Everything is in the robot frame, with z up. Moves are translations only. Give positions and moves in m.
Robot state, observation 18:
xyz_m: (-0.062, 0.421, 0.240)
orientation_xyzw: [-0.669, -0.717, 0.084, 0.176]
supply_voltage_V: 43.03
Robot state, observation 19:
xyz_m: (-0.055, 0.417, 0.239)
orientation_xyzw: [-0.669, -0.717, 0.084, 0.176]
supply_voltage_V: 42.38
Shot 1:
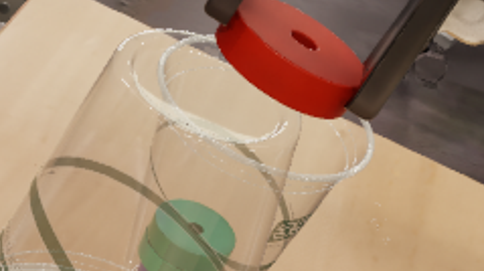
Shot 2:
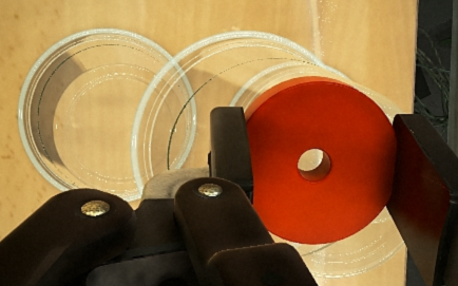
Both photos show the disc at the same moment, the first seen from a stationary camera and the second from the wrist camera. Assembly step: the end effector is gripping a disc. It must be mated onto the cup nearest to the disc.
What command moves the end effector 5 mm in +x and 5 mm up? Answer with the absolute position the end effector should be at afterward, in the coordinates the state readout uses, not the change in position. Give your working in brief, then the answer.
Now at (-0.055, 0.417, 0.239)
Move by (0.005, 0.000, 0.005)
x: -0.055 + 0.005 = -0.050
y: 0.417 + 0.000 = 0.417
z: 0.239 + 0.005 = 0.244
Answer: (-0.050, 0.417, 0.244)

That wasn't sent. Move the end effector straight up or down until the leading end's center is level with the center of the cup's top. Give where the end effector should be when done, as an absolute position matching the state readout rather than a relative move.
(-0.055, 0.417, 0.219)
